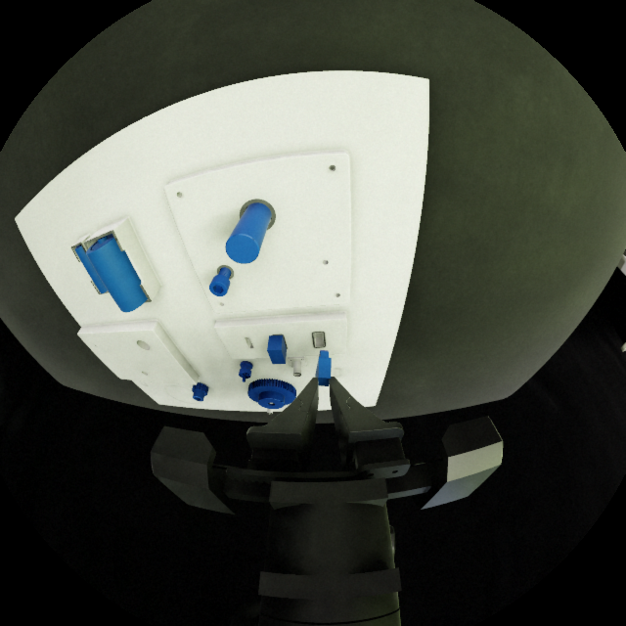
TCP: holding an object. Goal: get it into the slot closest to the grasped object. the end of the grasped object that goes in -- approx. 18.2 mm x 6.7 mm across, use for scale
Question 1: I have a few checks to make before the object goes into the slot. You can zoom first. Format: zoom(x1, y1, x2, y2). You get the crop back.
zoom(260, 300, 360, 400)
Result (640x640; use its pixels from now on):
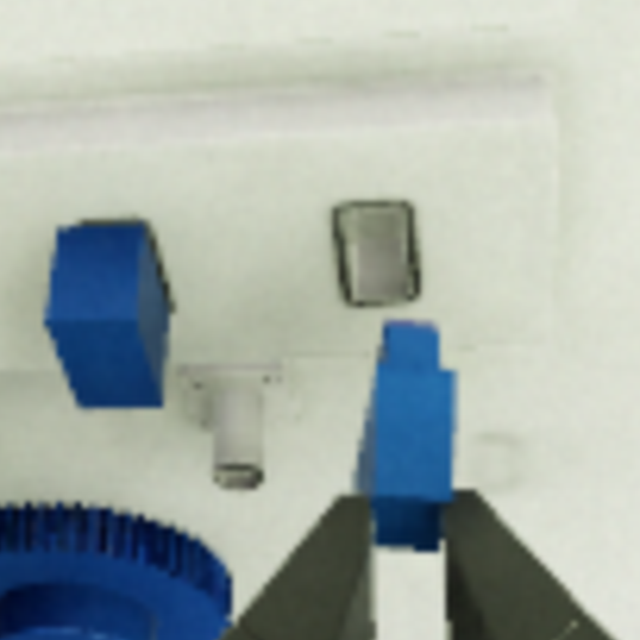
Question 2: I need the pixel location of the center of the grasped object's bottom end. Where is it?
(400, 372)
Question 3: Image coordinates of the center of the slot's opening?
(377, 255)
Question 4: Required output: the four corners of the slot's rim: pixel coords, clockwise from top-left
(343, 211), (400, 207), (408, 295), (355, 299)
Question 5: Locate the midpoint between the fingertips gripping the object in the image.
(415, 511)
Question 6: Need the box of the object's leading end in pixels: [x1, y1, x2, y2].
[364, 318, 438, 423]
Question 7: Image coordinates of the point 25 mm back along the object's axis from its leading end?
(406, 519)
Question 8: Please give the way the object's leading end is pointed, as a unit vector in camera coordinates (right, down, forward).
[0.00, -0.54, 0.84]
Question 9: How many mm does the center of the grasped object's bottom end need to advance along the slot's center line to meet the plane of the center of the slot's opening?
21.6 mm
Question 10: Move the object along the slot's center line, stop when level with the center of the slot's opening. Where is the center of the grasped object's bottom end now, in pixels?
(394, 242)
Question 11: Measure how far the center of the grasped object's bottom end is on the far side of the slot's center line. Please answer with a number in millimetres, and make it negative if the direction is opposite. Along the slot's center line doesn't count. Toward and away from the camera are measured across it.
-2.5
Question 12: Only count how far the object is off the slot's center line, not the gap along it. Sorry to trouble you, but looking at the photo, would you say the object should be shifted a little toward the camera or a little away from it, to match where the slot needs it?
away
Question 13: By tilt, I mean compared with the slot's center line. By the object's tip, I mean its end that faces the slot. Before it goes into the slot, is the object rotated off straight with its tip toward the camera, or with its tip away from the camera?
It's rotated with its tip away from the camera.
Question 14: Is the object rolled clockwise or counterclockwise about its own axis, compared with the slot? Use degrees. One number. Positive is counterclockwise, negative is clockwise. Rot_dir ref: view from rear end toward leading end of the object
-12
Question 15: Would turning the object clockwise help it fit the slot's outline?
No.
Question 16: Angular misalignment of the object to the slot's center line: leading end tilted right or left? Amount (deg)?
0°
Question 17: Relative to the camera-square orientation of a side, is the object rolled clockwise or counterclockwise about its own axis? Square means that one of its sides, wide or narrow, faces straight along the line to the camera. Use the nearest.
clockwise
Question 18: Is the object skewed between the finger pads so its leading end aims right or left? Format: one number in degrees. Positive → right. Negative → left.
-1
